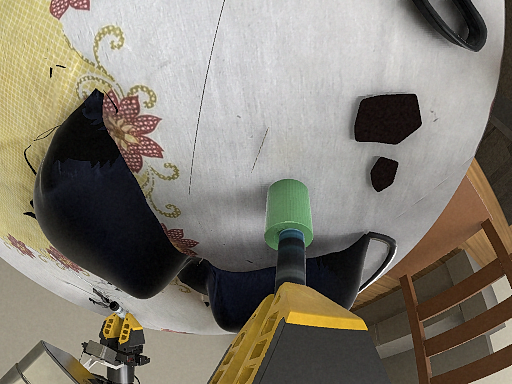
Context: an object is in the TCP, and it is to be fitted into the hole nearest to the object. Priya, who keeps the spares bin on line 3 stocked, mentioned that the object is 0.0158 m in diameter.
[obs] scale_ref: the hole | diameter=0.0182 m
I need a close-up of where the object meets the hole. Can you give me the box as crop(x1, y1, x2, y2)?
crop(250, 200, 360, 310)
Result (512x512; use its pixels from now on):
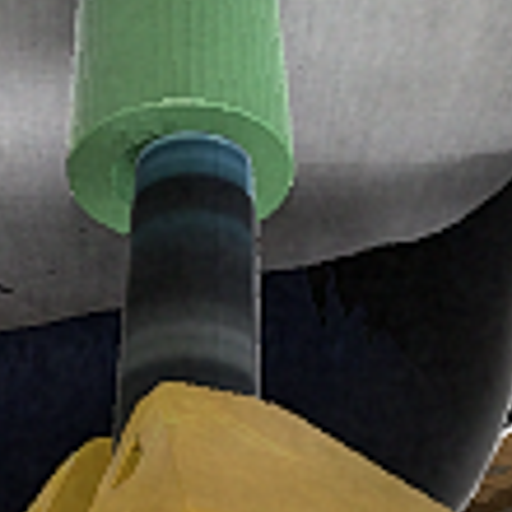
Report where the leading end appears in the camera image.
[193, 168]
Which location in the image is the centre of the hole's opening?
[180, 178]
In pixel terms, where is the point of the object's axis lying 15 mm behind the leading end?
[192, 267]
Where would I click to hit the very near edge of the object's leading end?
[193, 130]
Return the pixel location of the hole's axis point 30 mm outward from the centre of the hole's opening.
[180, 380]
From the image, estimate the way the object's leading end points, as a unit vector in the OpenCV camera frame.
[0.10, -0.67, 0.73]
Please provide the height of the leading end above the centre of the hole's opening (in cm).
0.22
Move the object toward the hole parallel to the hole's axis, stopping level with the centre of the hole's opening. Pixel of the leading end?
[193, 154]
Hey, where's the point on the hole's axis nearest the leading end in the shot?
[180, 191]
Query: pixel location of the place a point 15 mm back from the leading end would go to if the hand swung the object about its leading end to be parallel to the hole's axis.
[195, 266]
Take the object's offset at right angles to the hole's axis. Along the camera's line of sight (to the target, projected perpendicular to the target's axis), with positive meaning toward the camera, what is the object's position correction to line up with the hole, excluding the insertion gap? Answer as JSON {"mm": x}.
{"mm": -4.9}
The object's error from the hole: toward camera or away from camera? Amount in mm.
Toward camera, 4.9 mm.
